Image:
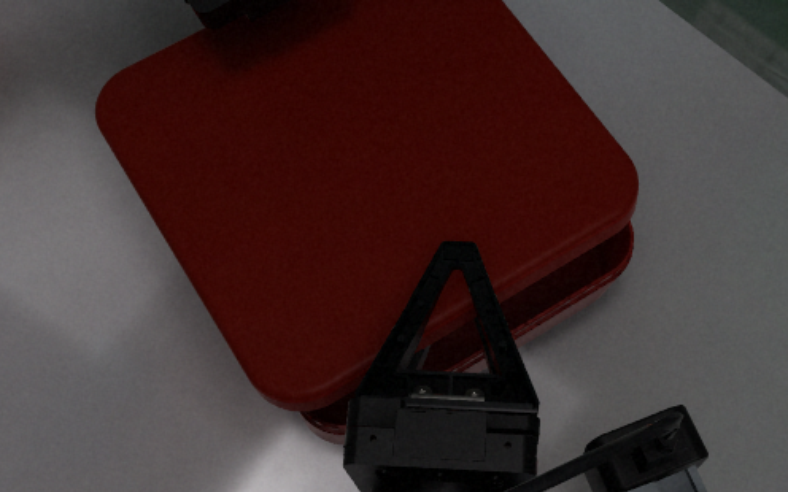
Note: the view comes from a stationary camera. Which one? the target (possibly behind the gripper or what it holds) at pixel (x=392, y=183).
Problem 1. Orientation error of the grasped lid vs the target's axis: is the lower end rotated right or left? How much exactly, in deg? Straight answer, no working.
right, 9 degrees
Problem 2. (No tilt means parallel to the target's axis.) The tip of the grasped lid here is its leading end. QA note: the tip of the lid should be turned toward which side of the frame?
Left
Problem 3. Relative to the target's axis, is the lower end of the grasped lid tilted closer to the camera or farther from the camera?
closer
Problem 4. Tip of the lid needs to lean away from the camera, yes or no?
Yes
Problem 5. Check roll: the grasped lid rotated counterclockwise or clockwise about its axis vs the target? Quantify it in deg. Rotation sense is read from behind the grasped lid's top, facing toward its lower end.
0 degrees
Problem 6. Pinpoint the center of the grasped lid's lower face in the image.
(366, 156)
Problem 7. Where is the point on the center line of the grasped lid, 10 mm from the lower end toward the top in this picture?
(362, 143)
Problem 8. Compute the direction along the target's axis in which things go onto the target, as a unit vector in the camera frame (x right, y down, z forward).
[-0.15, 0.15, 0.98]
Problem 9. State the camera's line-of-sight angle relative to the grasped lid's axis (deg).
34 degrees
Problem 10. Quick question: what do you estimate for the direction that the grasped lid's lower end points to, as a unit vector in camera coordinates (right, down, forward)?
[0.01, 0.35, 0.94]
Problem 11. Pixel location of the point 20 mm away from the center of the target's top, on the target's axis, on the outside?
(393, 167)
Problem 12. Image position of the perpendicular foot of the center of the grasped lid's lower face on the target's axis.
(394, 161)
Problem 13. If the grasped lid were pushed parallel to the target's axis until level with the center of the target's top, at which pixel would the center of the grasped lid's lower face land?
(366, 178)
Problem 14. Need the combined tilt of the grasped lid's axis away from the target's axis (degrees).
15 degrees
